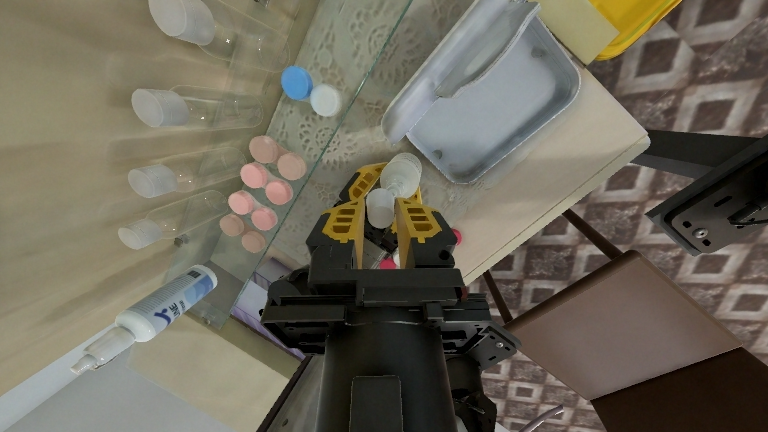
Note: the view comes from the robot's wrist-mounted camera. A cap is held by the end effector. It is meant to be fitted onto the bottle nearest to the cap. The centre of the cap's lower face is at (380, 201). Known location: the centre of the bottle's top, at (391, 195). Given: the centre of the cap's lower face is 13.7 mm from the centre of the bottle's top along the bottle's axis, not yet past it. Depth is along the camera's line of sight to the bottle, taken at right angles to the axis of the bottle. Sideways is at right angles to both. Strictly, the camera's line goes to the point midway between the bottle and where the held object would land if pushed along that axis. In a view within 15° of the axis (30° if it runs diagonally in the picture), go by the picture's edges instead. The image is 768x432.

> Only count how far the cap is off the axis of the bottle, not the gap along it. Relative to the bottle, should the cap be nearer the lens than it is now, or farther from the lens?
Nearer
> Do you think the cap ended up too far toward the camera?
No
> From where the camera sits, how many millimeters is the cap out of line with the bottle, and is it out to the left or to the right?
6.6 mm, to the left
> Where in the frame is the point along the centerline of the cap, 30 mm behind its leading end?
(381, 217)
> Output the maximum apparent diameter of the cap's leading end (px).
28 px
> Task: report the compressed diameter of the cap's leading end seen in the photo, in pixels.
25 px
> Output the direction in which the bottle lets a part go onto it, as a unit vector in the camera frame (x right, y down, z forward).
[0.18, -0.40, 0.90]
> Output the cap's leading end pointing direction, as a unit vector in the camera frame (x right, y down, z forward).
[-0.03, -0.48, 0.88]
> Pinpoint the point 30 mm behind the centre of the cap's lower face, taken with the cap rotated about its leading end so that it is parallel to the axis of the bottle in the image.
(372, 214)
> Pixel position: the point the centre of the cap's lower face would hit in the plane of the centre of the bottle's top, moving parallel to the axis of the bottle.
(383, 196)
